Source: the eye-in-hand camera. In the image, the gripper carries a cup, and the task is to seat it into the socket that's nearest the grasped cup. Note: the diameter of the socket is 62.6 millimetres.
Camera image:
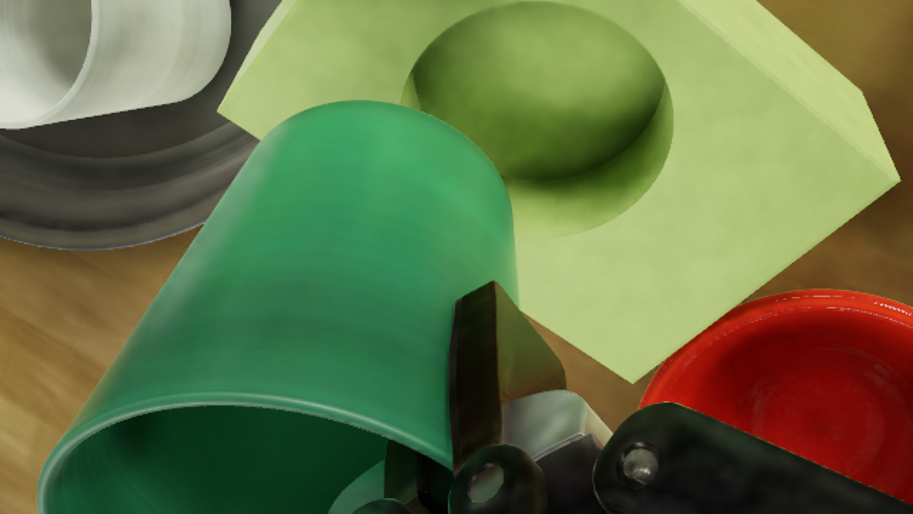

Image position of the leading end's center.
(378, 208)
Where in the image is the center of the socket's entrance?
(534, 129)
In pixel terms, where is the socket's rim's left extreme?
(399, 107)
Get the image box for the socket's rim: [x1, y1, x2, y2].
[399, 1, 673, 239]
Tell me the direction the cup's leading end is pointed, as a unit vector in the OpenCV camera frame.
[0.11, -0.67, 0.73]
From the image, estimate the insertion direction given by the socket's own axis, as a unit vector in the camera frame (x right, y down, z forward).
[0.09, -0.61, 0.78]
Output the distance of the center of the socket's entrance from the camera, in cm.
23.9 cm
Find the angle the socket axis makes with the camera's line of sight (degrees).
31.0°
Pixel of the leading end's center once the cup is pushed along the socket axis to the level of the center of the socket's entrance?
(399, 128)
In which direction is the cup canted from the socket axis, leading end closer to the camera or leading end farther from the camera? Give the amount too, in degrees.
closer, 4.4°
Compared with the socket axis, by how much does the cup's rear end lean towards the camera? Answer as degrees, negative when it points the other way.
-4.4
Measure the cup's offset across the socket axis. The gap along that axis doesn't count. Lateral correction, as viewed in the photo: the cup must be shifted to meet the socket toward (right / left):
Right
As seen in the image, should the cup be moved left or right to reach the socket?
Right
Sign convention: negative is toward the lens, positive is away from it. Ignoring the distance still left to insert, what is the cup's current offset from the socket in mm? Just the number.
5.7
